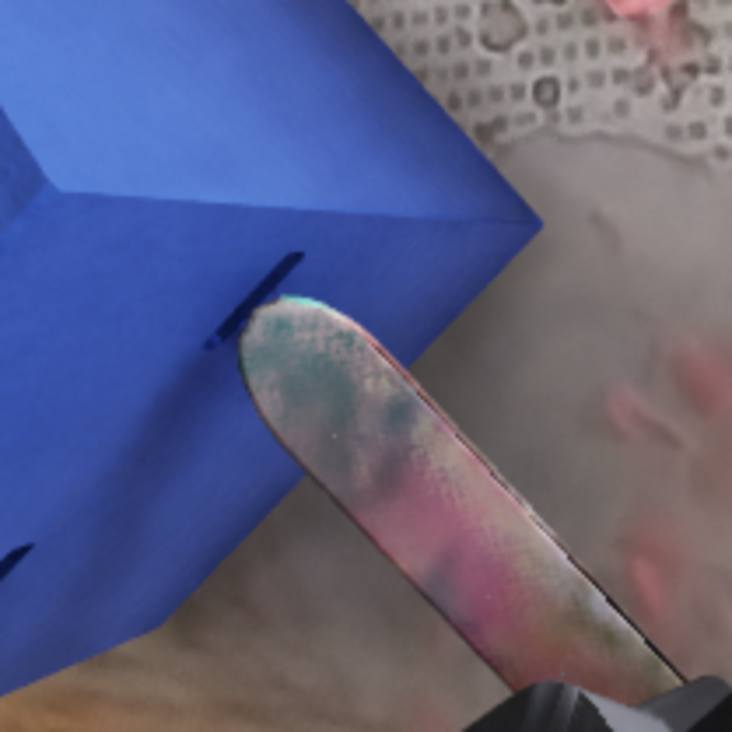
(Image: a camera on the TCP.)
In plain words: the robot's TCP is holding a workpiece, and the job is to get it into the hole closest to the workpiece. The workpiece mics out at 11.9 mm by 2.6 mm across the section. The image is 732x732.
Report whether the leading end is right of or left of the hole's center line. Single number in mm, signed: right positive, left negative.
-0.4

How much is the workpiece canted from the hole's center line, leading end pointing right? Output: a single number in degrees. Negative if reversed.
-7

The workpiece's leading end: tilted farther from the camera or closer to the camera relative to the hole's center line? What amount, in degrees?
21° closer

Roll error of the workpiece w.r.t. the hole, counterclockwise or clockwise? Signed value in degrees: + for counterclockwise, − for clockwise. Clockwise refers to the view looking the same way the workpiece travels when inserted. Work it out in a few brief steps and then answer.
Across its leading end, its midline runs from x=226, y=335 to x=279, y=284
Matched to the hole, that would run from x=228, y=333 to x=277, y=286
So it's rolled about 12° clockwise
Answer: -12

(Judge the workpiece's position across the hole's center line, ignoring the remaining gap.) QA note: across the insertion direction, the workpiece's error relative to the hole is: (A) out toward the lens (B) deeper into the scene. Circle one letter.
A

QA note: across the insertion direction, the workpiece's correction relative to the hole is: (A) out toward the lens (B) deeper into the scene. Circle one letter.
B
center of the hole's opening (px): x=252, y=301
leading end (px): x=253, y=310
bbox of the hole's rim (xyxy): [195, 251, 308, 352]
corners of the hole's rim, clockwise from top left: x=288, y=251, x=308, y=252, x=217, y=349, x=195, y=352
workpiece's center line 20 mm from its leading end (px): x=409, y=478
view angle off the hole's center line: 70°
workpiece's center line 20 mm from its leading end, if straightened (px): x=388, y=499
